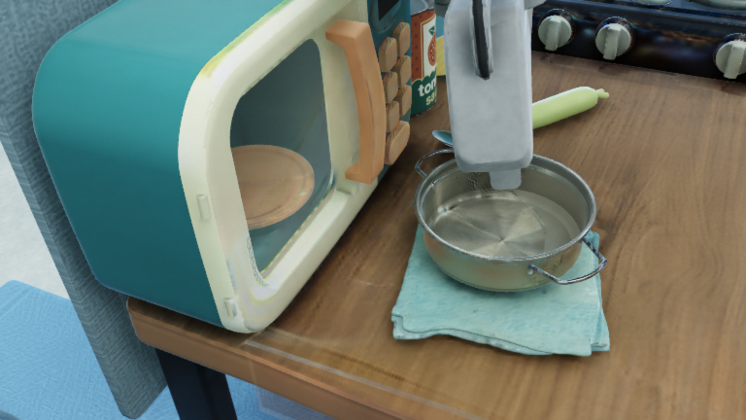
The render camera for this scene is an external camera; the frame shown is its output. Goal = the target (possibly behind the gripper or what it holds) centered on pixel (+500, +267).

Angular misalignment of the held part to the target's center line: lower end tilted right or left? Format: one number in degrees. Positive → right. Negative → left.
+1

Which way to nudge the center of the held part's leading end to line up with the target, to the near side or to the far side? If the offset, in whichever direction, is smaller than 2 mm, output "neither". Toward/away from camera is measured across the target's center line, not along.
Near side

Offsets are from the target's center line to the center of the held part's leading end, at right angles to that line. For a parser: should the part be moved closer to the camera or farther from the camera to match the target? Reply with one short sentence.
It should be moved closer to the camera.
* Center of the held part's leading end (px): [501, 241]
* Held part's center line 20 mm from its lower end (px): [502, 214]
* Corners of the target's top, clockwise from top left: [423, 199], [596, 216], [599, 355], [387, 326]
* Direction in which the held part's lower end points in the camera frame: [0.07, 0.78, 0.62]
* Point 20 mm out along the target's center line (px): [502, 240]
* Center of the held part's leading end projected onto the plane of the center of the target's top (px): [500, 248]
